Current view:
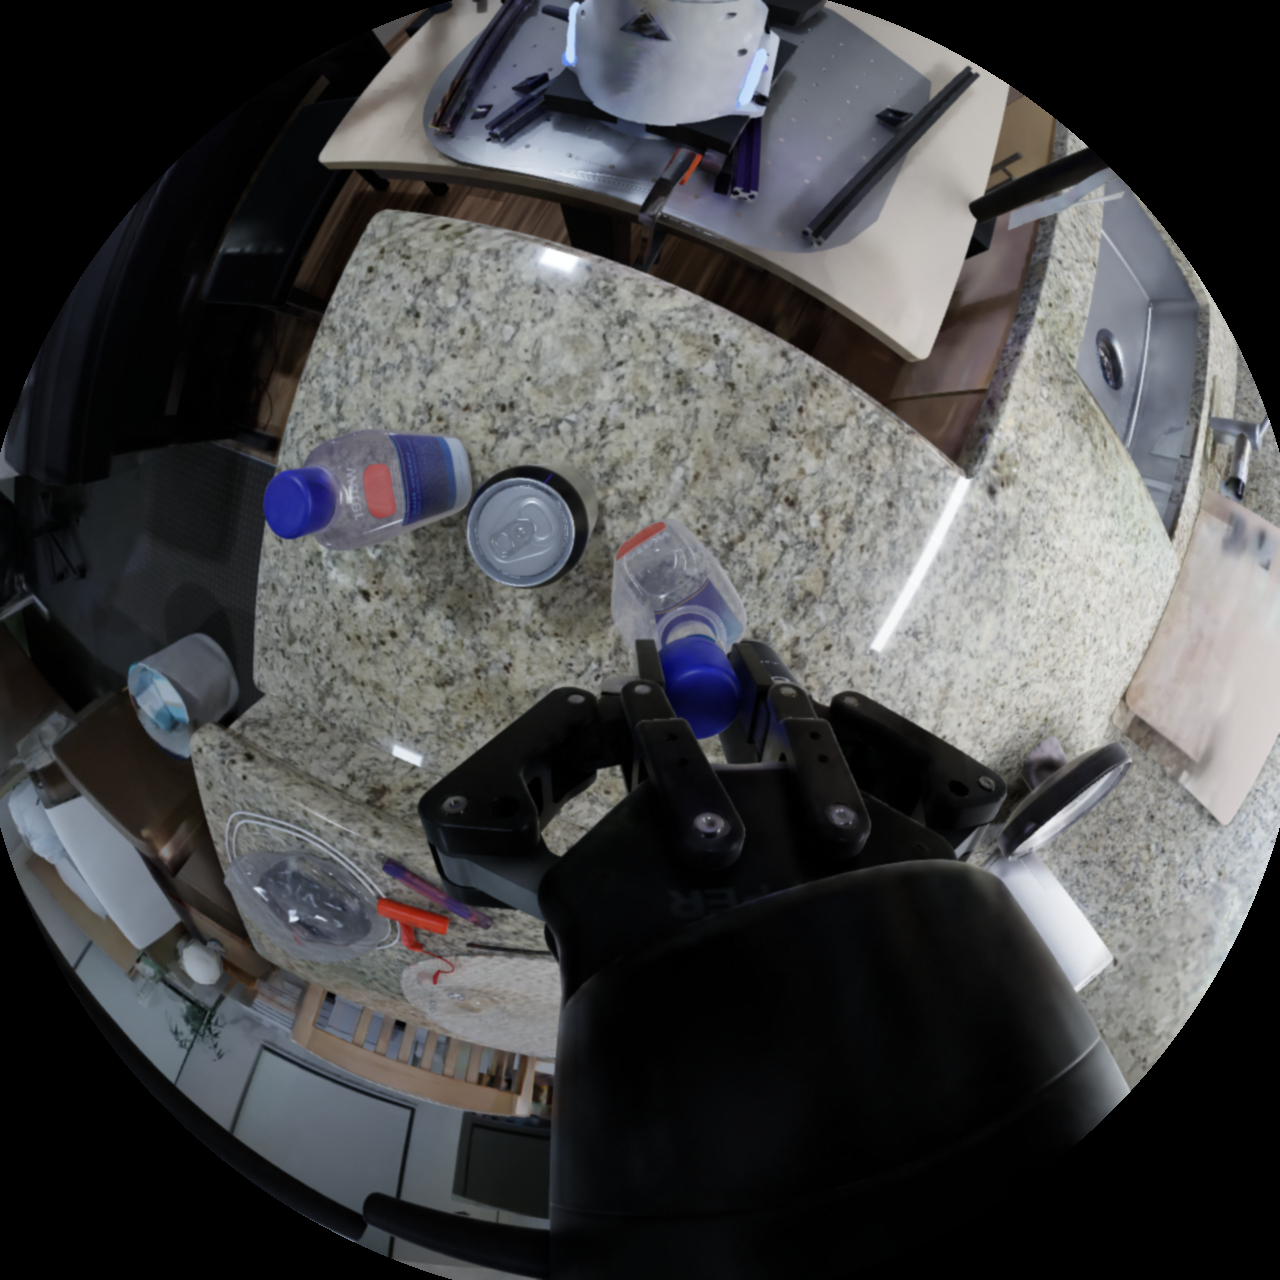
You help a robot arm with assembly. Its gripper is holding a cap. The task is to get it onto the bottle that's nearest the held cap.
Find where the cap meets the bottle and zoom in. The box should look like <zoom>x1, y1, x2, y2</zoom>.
<zoom>600, 600, 740, 740</zoom>
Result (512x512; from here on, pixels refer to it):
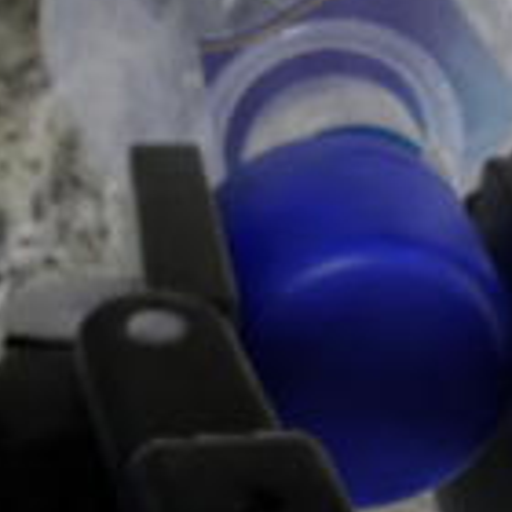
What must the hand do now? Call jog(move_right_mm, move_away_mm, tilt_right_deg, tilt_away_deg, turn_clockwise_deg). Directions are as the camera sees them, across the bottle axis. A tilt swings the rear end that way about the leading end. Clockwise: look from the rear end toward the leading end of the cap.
jog(4.2, 1.8, -1, -2, 0)
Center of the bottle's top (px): (351, 216)
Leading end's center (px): (327, 268)
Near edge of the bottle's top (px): (318, 114)
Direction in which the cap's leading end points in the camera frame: [-0.06, -0.41, 0.91]
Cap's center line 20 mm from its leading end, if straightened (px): (357, 365)
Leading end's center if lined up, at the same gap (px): (371, 270)
